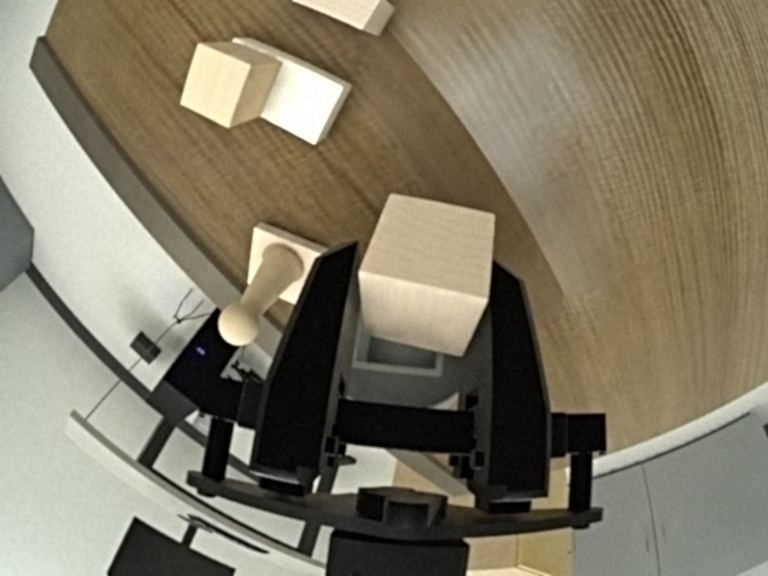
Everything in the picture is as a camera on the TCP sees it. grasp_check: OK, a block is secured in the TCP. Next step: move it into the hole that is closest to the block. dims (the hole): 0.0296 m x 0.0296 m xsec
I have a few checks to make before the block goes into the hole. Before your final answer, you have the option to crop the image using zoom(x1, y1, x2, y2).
zoom(320, 220, 540, 440)
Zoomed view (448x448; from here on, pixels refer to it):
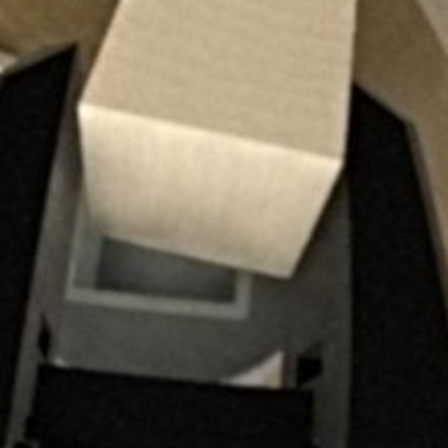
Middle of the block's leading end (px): (209, 173)
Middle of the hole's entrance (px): (162, 219)
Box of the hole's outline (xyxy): [72, 141, 249, 304]
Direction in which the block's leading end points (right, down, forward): [0.00, 0.58, 0.81]
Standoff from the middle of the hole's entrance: 2.91 cm
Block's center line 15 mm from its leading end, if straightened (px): (203, 127)
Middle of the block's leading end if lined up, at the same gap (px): (141, 154)
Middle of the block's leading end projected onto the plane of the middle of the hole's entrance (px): (216, 235)
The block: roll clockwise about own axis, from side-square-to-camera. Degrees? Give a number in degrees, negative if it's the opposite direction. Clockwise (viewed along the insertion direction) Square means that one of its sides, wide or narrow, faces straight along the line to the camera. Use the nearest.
2.9
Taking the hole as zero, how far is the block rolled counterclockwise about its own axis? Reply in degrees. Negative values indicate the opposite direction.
-5.7
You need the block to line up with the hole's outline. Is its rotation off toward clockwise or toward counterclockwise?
It's off toward clockwise.
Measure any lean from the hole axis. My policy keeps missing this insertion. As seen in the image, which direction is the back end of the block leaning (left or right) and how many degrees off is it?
Right, 10.3 degrees
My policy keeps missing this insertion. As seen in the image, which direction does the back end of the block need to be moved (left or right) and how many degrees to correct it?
Left, 10.3 degrees
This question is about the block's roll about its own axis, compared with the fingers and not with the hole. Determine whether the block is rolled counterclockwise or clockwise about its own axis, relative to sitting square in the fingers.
Clockwise
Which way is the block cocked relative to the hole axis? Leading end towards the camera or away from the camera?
Towards
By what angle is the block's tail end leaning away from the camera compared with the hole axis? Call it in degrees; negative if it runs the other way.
8.2
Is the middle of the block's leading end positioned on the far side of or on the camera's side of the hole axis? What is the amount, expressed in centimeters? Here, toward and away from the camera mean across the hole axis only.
0.54 cm to the camera's side
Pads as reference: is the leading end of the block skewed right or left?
Right
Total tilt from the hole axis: 13.1 degrees
